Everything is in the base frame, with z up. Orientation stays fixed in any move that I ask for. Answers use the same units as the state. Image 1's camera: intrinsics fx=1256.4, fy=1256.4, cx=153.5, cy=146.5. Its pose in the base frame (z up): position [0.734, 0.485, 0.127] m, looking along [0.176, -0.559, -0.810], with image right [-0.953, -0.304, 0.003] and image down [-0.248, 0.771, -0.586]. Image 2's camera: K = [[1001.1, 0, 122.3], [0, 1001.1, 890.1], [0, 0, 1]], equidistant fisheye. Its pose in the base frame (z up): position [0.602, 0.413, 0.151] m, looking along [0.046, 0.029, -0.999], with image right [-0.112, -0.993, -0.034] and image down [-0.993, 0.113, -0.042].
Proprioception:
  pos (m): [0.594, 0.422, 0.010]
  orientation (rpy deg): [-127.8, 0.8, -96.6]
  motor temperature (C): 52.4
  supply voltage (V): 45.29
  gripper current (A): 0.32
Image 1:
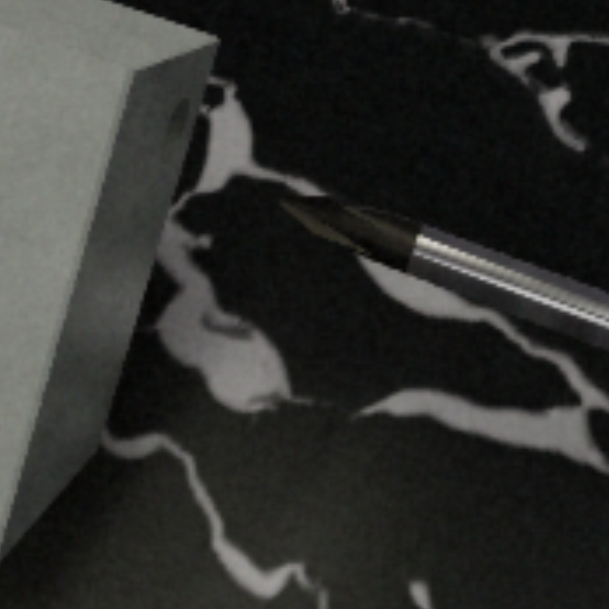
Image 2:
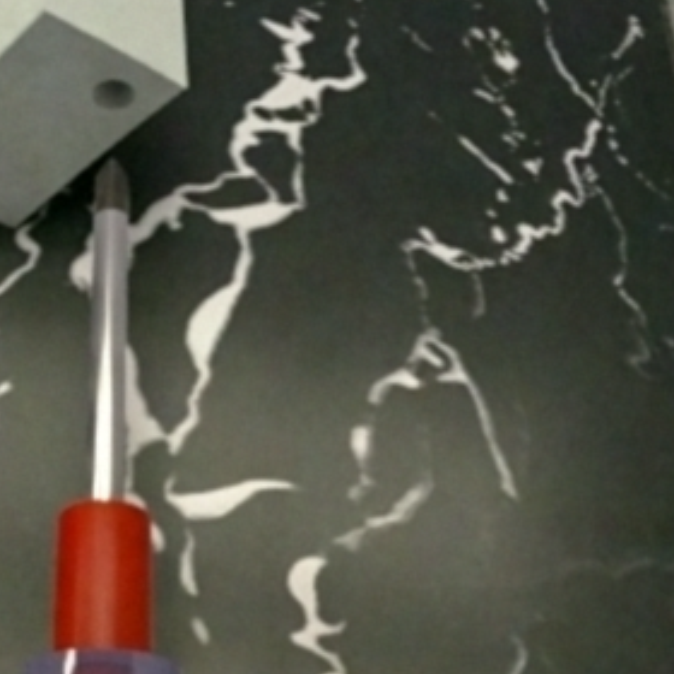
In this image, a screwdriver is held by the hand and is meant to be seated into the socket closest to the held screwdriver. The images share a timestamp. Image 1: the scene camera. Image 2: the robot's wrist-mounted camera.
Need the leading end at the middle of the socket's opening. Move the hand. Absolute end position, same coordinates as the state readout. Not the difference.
[0.608, 0.420, 0.015]

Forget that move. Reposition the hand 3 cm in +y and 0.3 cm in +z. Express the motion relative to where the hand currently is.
[0.000, 0.030, 0.003]
